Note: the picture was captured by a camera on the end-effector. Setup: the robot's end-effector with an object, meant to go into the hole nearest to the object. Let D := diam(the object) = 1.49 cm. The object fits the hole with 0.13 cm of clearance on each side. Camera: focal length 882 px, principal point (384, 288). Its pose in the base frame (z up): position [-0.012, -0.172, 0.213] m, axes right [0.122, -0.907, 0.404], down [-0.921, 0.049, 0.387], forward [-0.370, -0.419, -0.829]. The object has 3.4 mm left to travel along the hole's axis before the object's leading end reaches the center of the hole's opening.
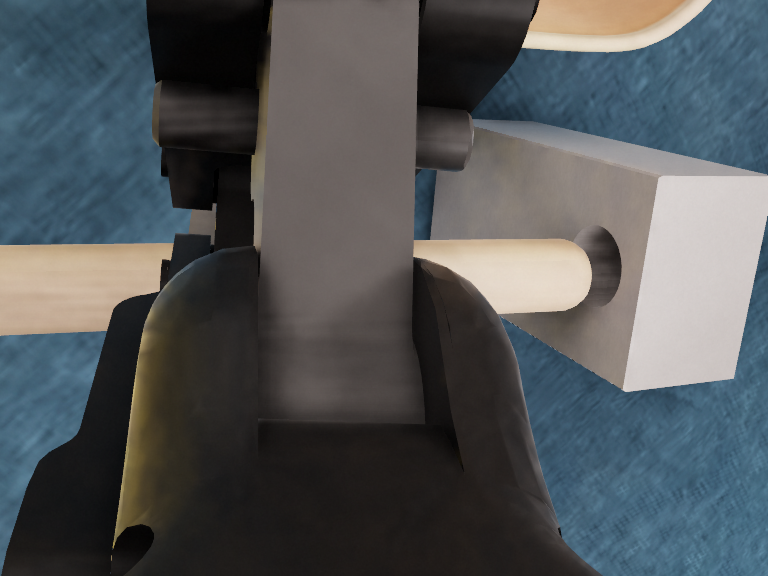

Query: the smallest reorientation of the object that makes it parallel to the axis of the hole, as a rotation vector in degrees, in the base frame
[2, 0, 0]

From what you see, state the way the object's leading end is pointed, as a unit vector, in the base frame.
[-0.01, -1.00, 0.04]

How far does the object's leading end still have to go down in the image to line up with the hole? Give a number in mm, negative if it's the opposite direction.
-1.5

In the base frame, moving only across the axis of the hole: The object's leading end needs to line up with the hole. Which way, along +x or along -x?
+x

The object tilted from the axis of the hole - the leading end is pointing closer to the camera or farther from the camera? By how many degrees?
2° closer

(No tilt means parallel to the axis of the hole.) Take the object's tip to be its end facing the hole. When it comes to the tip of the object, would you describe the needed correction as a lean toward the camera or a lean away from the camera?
Away
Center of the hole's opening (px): (594, 266)
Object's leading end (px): (580, 274)
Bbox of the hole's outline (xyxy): [568, 225, 621, 307]
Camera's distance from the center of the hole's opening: 19.1 cm
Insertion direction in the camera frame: [0.91, -0.05, 0.42]
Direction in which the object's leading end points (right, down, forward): [0.92, -0.03, 0.39]
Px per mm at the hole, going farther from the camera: 3.0
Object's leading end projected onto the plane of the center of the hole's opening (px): (593, 273)
